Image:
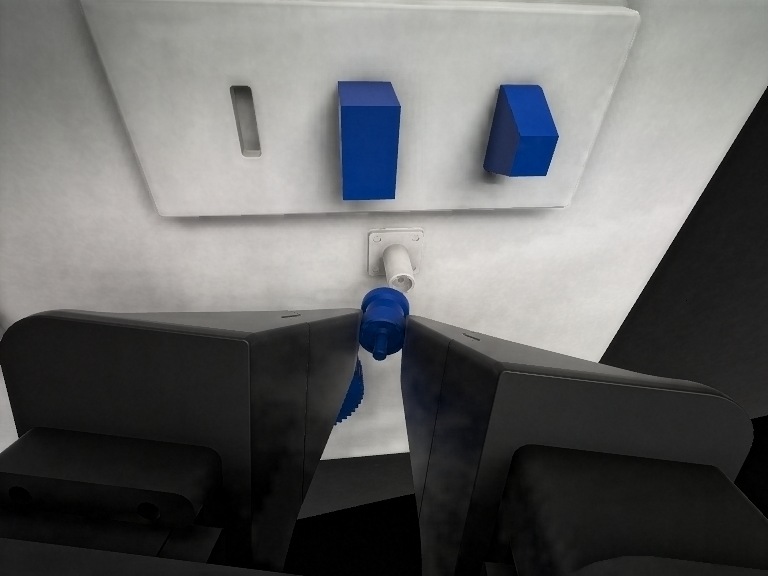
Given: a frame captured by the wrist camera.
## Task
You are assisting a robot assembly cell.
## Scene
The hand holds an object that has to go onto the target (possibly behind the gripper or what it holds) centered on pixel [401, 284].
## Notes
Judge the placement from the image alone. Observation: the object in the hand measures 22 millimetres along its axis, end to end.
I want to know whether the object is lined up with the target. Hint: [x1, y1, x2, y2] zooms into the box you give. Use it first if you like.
[300, 230, 470, 400]
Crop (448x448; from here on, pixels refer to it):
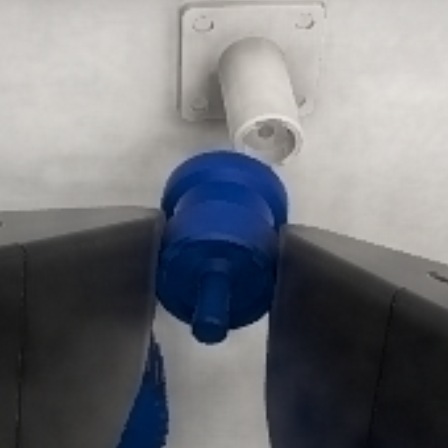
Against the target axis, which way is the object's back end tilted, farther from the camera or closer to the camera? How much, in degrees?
Closer, 10 deg
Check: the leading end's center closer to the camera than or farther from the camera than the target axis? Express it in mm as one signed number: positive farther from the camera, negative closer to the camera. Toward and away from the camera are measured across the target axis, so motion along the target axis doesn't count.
3
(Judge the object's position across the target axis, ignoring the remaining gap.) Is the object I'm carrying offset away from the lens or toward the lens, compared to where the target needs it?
It's offset away from the lens.
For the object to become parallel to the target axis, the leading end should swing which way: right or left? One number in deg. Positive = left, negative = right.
10
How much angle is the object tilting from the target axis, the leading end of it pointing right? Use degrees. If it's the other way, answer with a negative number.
10
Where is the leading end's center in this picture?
[225, 200]
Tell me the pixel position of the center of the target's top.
[268, 144]
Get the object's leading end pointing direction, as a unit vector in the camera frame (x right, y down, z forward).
[0.08, -0.56, 0.83]
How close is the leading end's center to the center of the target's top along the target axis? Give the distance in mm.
5 mm
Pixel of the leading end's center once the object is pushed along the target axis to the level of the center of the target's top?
[220, 170]
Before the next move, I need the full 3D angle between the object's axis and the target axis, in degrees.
14 deg
